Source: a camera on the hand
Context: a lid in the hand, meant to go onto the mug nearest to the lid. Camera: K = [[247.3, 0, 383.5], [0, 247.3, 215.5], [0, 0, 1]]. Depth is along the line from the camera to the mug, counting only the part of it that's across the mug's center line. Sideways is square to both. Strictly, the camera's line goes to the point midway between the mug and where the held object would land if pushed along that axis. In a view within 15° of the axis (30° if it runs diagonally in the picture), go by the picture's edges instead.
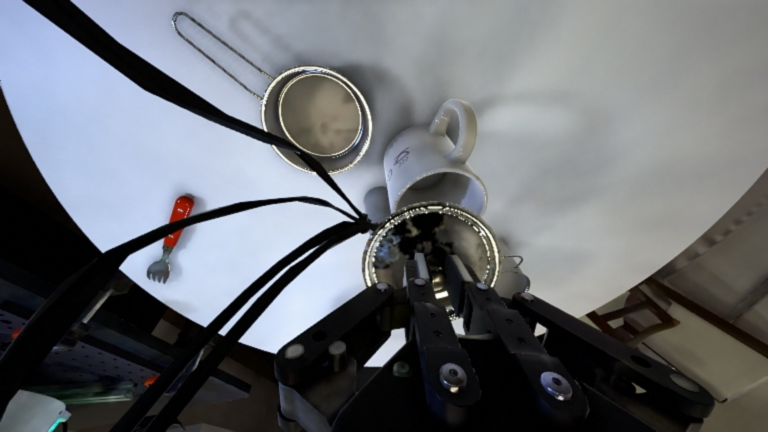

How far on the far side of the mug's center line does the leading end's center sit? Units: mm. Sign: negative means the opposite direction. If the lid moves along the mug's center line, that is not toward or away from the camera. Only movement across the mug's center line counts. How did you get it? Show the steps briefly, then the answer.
Leading end at (430, 266), mug at (439, 211)
Gap along the axis ≈ 49.0 mm
Pushed straight on, it lands at (417, 222)
Its miss has a component of 3.1 px farther from the camera
Scale that way ≈ 0.88 px/mm
Offset = 3.1 / 0.88 = 3.5 mm
=> 3.5
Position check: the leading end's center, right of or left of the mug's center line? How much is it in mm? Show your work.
Leading end at (430, 266), mug at (439, 211)
Gap along the axis ≈ 49.0 mm
Pushed straight on, it lands at (417, 222)
Its miss has a component of 24.4 px left
Scale that way ≈ 1.18 px/mm
Offset = 24.4 / 1.18 = 20.7 mm
=> left, 20.7 mm
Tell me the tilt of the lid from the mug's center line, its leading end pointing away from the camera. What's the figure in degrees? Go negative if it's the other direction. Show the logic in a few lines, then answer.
If it were straight, the lid would be seen about 52° from end-on
It's seen about 31° from end-on
Its back end leans 52 - 31 = 21° closer to the camera, so its leading end points farther from the camera
=> 21
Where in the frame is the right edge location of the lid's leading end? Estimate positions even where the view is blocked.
(488, 247)
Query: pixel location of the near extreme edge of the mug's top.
(427, 172)
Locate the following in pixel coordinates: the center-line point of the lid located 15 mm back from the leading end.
(433, 278)
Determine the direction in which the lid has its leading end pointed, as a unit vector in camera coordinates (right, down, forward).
[0.03, -0.32, 0.95]
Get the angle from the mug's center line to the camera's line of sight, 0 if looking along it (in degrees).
41 degrees
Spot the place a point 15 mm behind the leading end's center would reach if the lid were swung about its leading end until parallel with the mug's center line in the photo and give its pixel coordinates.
(435, 283)
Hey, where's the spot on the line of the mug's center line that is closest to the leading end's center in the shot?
(457, 254)
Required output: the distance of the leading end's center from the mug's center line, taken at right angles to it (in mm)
21.0 mm
